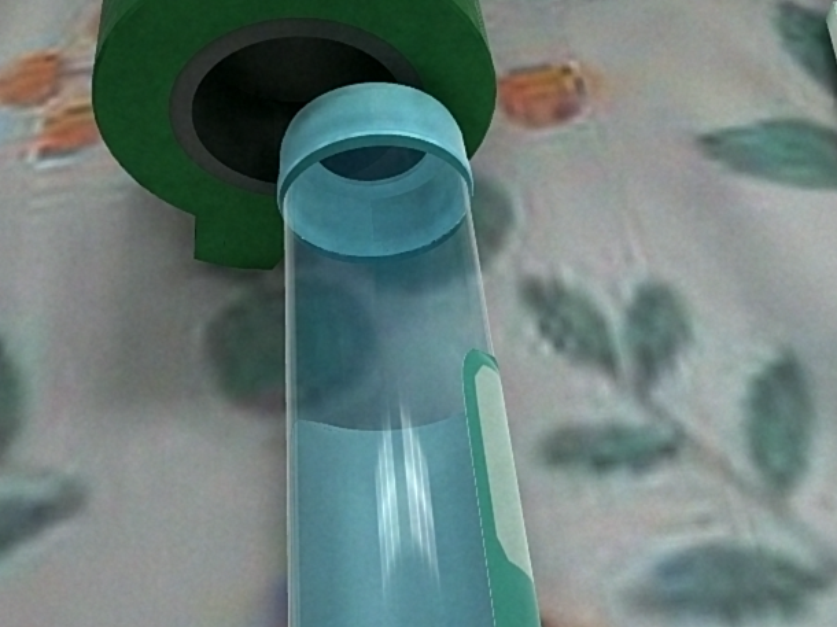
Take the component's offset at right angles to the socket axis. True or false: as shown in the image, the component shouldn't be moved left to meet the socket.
False
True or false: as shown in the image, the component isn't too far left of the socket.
True
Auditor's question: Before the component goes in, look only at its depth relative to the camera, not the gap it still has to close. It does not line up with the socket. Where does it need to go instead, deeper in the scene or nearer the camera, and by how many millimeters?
Nearer the camera, 3.0 mm
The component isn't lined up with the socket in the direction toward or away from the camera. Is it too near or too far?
Too far
